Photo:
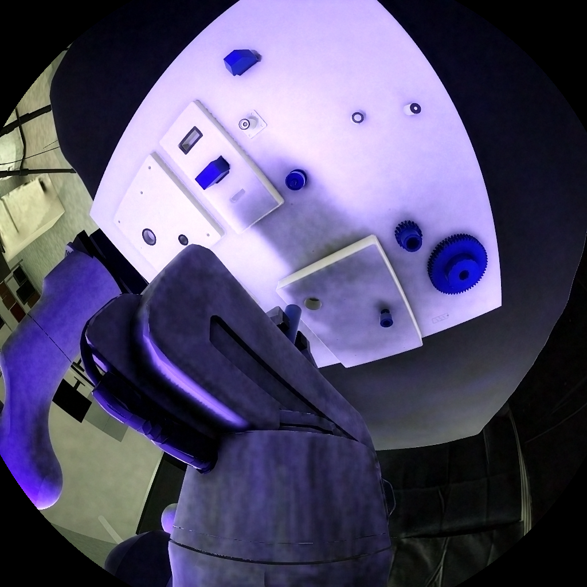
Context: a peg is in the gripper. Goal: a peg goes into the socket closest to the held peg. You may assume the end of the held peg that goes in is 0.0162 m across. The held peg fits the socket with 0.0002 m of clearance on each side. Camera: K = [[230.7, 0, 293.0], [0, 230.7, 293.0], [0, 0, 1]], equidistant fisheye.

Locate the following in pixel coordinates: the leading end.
(293, 310)
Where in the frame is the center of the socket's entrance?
(312, 304)
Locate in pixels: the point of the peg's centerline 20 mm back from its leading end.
(289, 325)
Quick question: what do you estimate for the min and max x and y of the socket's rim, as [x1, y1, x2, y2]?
[304, 297, 321, 310]
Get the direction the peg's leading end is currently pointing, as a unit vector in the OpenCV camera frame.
[0.18, -0.56, 0.81]
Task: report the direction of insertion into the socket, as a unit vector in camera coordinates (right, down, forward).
[0.18, -0.64, 0.75]
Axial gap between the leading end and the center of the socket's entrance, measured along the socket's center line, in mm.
16.7 mm
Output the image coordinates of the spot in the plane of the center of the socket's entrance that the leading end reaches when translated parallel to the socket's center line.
(296, 299)
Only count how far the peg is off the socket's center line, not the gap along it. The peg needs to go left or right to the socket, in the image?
Right
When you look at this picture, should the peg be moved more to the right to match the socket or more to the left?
right
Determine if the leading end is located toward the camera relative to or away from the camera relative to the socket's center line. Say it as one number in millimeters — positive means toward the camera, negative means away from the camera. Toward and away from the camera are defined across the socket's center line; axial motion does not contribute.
1.8
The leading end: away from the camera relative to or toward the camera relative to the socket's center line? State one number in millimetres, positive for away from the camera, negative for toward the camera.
-1.8
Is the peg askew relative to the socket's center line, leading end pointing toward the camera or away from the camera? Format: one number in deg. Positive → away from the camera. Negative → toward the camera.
6
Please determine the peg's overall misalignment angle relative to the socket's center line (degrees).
6
